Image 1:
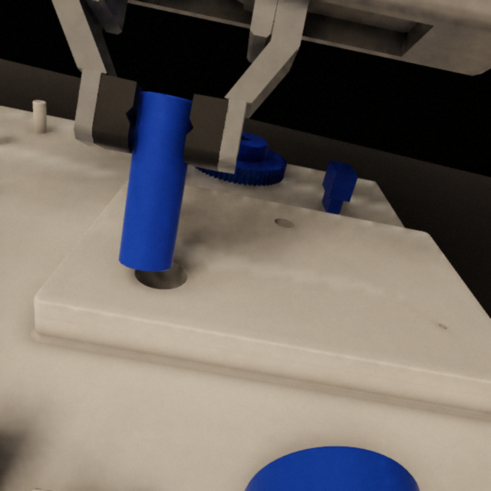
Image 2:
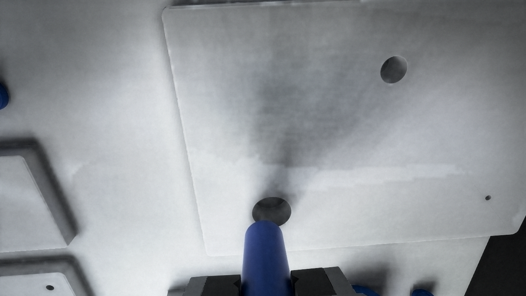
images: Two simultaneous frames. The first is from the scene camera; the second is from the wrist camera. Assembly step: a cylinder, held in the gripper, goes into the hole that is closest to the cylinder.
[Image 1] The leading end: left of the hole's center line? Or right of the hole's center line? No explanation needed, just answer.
left
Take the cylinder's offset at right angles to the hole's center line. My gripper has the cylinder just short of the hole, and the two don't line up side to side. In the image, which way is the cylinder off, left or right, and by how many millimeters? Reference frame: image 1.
Left, 5.2 mm
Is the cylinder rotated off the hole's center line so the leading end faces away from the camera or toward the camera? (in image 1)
toward
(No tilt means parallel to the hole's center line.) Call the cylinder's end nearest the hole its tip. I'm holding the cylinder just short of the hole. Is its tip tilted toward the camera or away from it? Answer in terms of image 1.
Toward the camera.
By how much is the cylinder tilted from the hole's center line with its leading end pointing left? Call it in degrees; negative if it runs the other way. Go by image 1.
2
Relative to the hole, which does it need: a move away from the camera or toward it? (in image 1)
away
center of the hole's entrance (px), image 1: (161,273)
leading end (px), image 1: (145,264)
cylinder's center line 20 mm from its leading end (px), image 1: (154,199)
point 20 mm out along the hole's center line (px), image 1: (168,219)
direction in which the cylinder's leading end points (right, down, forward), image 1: [-0.18, 0.96, 0.20]
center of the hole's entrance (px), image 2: (271,212)
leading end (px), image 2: (263,237)
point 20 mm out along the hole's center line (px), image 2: (276,248)
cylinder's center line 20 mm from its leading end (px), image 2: (265,265)
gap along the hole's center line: 7.1 mm
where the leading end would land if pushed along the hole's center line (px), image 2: (262,225)
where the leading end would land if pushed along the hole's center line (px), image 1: (143,283)
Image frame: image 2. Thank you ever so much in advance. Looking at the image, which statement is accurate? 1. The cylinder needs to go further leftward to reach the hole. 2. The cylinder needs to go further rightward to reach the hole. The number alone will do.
2
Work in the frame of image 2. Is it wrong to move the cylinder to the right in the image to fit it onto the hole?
No
